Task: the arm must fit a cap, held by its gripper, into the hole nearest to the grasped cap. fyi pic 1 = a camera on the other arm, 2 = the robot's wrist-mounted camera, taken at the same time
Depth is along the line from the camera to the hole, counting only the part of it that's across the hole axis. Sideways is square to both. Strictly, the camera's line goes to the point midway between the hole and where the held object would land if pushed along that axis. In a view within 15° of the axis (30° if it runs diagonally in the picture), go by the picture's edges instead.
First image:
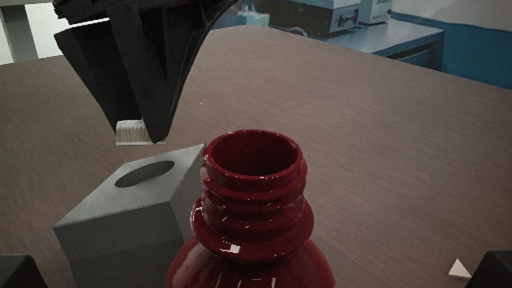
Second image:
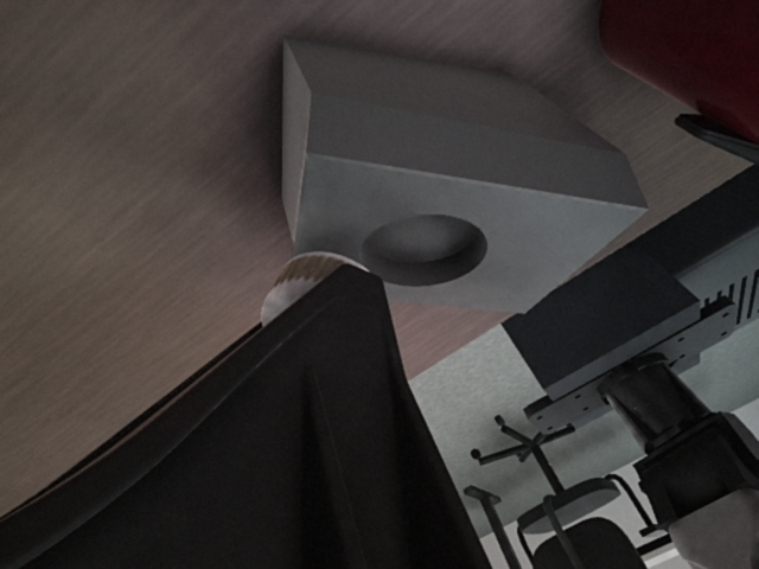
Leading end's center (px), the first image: (141, 145)
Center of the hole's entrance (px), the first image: (145, 173)
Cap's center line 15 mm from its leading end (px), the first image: (141, 121)
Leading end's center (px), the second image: (333, 295)
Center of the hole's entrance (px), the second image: (422, 254)
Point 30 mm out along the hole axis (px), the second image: (431, 355)
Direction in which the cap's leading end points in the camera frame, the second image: [0.23, -0.67, 0.71]
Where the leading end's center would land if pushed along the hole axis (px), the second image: (334, 259)
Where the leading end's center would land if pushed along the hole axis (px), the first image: (147, 161)

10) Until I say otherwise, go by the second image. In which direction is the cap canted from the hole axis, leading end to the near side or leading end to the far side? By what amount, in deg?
Far side, 17 degrees

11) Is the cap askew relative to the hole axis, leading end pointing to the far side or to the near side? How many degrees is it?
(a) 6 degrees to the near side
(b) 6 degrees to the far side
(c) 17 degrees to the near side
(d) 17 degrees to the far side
d

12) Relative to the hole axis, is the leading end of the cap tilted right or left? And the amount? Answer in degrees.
Right, 14 degrees

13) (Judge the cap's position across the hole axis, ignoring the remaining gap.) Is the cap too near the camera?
No

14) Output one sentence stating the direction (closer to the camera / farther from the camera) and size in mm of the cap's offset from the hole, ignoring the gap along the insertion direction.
The cap is 1.0 mm farther from the camera.

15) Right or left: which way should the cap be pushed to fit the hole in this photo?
It should be pushed to the right.

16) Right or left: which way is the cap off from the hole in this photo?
It's off to the left.

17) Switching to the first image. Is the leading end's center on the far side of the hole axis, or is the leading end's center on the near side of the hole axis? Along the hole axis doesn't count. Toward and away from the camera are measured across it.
Far side

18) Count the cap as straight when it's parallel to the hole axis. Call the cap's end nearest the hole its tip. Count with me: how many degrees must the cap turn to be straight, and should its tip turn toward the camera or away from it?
12 degrees, away from the camera.

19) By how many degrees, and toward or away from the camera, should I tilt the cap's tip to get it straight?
12 degrees, away from the camera.
